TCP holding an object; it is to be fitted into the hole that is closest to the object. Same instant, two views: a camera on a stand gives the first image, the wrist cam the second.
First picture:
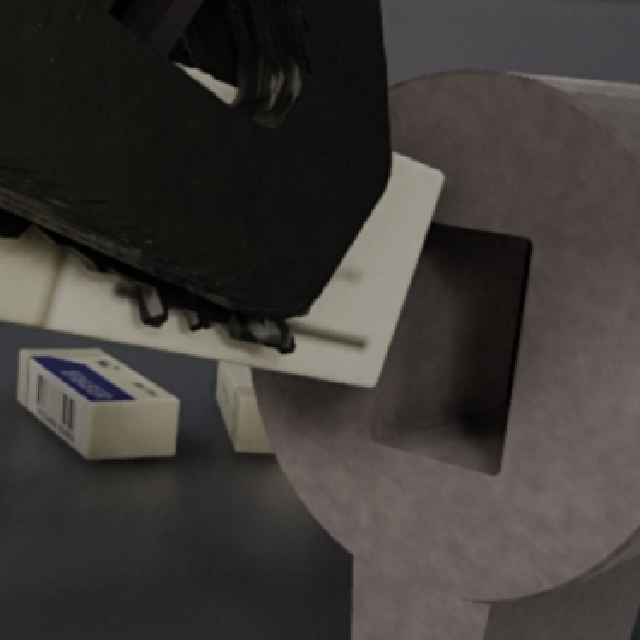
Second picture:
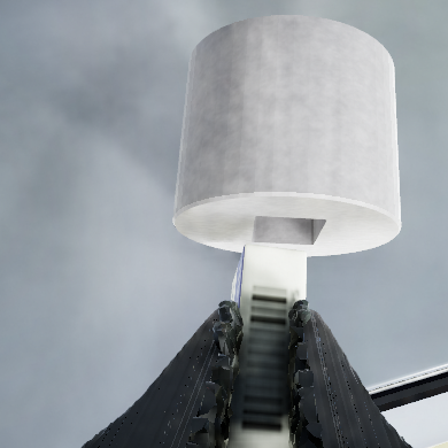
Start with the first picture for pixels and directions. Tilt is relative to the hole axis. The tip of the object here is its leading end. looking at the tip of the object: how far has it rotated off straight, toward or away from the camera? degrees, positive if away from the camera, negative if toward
+2°
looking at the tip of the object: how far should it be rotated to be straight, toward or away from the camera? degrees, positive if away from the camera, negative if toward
-2°
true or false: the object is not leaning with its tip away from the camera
false
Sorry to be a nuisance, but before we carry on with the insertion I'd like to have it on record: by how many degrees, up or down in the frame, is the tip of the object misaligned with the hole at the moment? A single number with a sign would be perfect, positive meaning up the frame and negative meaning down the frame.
-13°
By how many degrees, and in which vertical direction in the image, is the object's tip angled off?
13° down
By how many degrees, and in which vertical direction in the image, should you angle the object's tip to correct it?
13° up
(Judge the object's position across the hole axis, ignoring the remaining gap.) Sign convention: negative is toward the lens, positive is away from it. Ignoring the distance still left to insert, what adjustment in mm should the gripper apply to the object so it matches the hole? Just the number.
-2
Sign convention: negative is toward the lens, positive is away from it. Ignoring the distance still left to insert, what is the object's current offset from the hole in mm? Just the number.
2
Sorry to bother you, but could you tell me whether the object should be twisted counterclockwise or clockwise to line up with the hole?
Counterclockwise
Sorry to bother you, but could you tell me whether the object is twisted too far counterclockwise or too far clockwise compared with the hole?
Clockwise
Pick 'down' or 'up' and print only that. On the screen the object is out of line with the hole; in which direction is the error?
up
